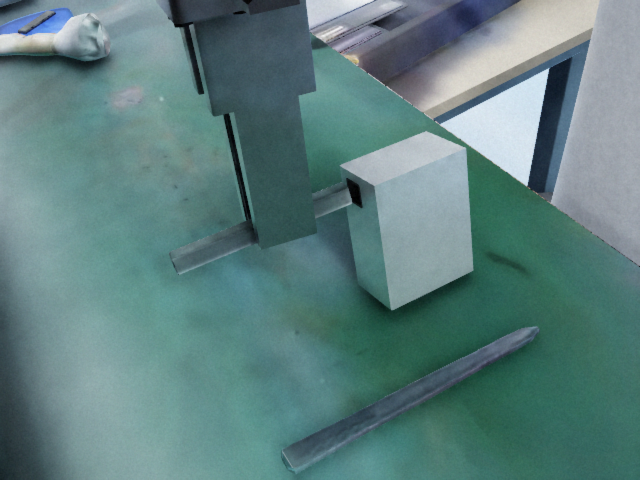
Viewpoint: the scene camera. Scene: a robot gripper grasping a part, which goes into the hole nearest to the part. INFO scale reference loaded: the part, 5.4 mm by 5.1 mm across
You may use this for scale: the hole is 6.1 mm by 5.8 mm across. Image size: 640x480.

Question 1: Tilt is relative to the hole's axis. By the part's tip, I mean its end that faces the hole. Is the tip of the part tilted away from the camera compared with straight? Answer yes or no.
no

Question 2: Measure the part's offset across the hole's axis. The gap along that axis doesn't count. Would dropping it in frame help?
Yes

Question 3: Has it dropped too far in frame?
No

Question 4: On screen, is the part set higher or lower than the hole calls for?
higher

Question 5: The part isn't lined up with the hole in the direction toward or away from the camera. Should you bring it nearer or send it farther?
Nearer

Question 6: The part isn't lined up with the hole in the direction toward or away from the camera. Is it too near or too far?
Too far

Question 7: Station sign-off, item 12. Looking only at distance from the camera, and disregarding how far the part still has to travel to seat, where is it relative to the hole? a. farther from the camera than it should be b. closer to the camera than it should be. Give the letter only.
a
